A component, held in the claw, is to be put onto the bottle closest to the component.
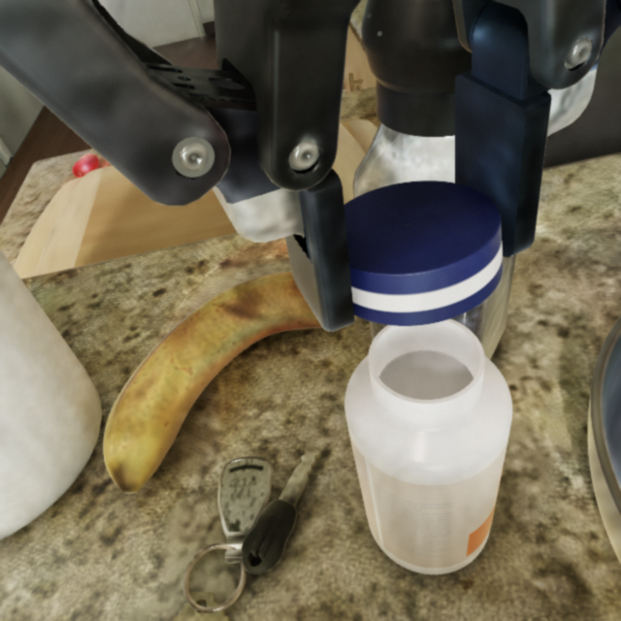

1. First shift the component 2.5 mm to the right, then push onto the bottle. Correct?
No. Tilt the component's top 3° to the right and 5° nearer to the camera, pivoting on its bottom. Then make that move, and guide it straight on.
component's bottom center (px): (412, 270)
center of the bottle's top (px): (425, 355)
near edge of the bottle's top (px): (426, 404)
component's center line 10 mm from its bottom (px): (409, 234)
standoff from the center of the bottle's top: 31.0 mm
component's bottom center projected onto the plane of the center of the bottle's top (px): (415, 353)
